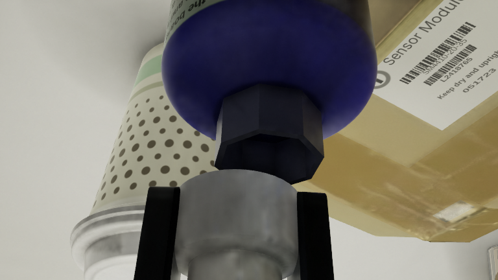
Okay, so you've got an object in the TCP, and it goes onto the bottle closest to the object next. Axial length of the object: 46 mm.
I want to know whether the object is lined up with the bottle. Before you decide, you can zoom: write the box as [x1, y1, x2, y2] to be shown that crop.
[130, 10, 400, 280]
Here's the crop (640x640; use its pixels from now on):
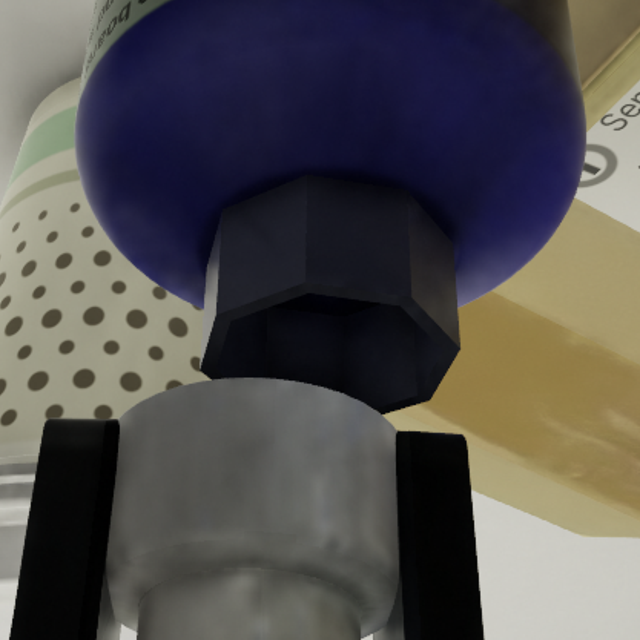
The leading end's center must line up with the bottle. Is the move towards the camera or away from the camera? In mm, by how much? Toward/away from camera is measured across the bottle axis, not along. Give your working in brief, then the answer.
Leading end at (255, 454), bottle at (328, 360)
Gap along the axis ≈ 2.7 mm
Pushed straight on, it lands at (256, 430)
Its miss has a component of 71.0 px away from the camera
Scale that way ≈ 5.53 px/mm
Offset = 71.0 / 5.53 = 12.8 mm
Final answer: Towards, 12.8 mm
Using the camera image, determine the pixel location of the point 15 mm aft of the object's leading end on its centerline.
(250, 601)
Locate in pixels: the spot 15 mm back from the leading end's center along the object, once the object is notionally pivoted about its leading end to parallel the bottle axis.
(250, 601)
